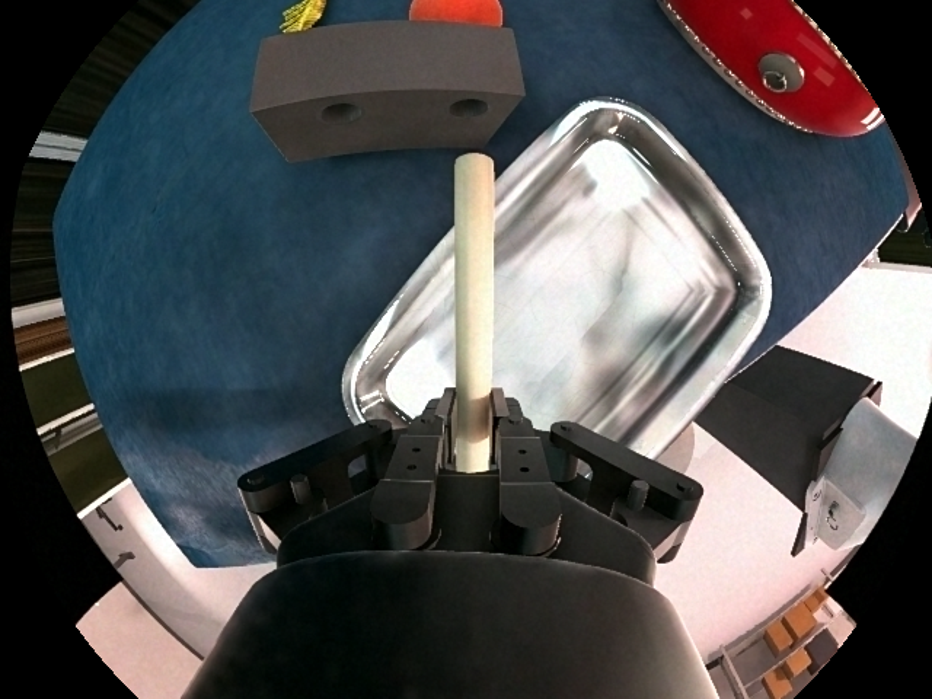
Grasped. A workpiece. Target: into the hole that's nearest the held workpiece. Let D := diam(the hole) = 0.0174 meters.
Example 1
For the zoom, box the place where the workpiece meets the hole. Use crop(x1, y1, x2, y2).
crop(370, 70, 590, 290)
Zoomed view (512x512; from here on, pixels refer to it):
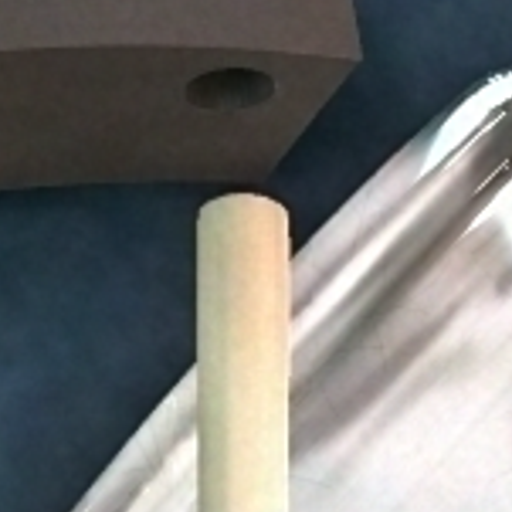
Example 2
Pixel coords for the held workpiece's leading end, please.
(242, 202)
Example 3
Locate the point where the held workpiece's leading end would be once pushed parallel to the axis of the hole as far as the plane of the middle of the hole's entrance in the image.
(231, 94)
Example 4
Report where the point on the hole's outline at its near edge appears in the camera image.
(227, 68)
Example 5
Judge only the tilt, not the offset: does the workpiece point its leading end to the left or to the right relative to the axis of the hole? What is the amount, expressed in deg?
5.1° right
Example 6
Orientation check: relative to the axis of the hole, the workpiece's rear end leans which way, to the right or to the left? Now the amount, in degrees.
5.1° left
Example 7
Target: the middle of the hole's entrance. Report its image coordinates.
(229, 90)
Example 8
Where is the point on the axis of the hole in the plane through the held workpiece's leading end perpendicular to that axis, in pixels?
(241, 198)
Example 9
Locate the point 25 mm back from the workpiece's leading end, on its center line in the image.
(242, 331)
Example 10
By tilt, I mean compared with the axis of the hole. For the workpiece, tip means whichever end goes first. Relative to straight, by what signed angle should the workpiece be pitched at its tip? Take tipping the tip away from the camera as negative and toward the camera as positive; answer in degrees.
-4.0°
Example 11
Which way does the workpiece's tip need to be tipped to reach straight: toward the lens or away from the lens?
Away from the lens, by 4.0°.
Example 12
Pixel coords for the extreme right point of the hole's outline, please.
(276, 86)
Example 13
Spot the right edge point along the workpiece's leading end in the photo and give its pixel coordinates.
(283, 202)
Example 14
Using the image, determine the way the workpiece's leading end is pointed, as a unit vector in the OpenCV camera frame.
[0.00, -0.96, -0.28]
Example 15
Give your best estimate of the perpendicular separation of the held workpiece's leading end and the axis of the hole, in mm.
1.9
